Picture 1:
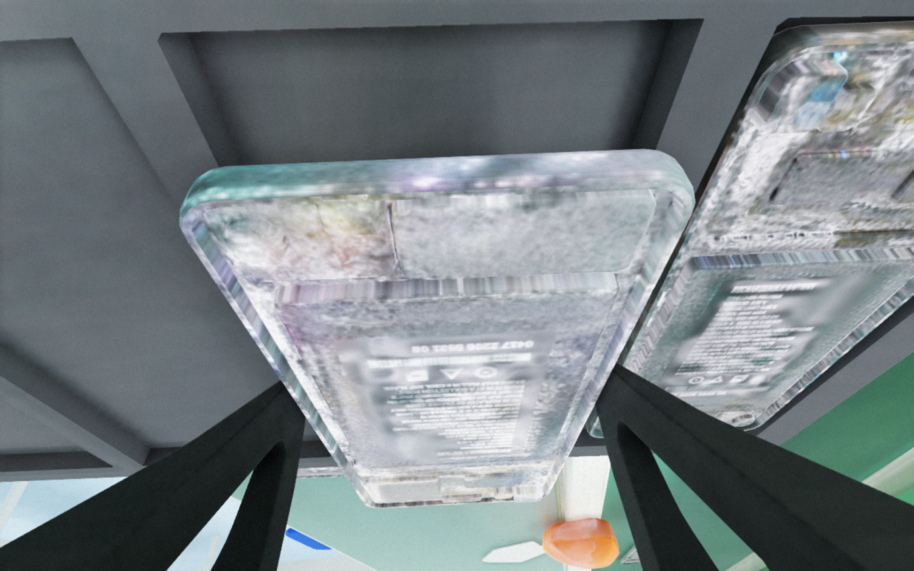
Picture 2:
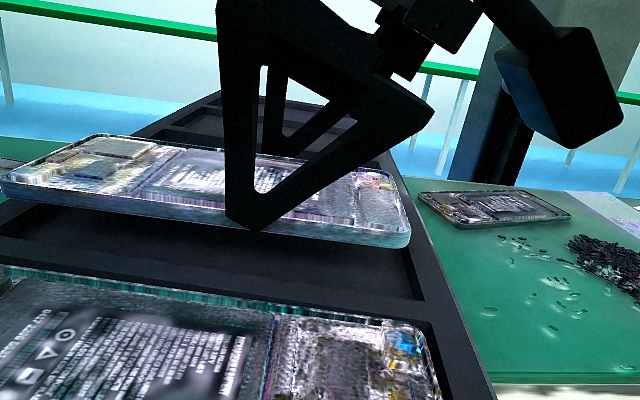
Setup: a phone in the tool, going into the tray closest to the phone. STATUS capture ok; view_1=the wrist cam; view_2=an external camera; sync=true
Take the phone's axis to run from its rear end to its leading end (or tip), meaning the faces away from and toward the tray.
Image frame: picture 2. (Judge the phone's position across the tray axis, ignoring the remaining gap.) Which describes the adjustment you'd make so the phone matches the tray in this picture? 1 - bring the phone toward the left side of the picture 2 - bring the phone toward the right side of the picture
2

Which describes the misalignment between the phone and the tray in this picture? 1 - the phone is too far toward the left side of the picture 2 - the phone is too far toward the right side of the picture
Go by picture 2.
1
